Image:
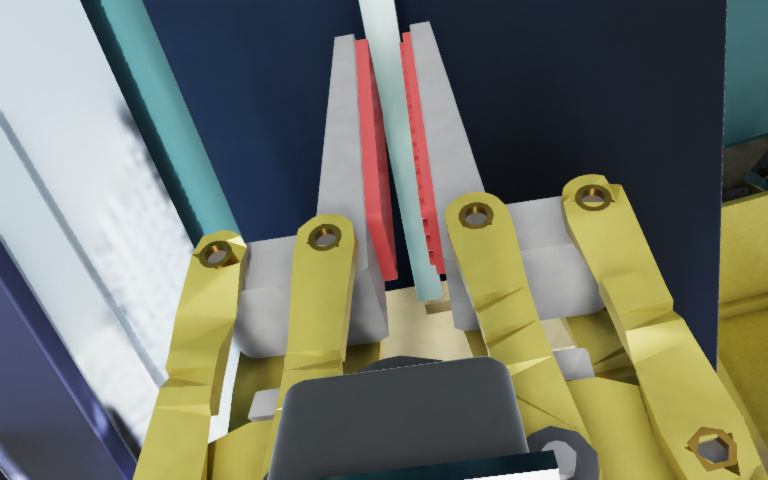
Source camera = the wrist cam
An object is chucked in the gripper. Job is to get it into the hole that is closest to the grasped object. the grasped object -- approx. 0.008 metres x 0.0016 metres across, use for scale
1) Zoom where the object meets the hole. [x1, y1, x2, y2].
[380, 230, 500, 350]
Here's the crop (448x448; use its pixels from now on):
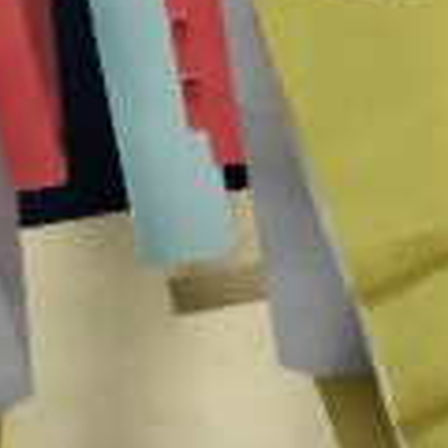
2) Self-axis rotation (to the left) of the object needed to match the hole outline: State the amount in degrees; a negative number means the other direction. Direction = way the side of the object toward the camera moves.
0
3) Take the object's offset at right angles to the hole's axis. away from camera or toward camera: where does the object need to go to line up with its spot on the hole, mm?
away from camera, 3.0 mm
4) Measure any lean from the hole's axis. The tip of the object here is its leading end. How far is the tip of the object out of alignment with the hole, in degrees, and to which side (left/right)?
6 degrees, left
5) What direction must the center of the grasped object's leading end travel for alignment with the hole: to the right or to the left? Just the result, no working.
right
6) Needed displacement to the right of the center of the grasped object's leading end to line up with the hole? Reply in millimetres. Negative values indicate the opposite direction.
2.0
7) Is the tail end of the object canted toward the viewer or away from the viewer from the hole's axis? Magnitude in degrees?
away, 11°
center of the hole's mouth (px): (223, 288)
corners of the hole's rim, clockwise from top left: (163, 280), (278, 259), (284, 297), (168, 318)
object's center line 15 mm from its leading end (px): (165, 126)
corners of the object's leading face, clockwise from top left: (141, 255), (234, 243), (236, 256), (142, 269)
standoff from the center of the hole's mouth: 11.0 mm
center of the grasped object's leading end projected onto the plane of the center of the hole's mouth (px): (210, 322)
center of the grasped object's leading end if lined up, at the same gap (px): (202, 221)
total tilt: 13°
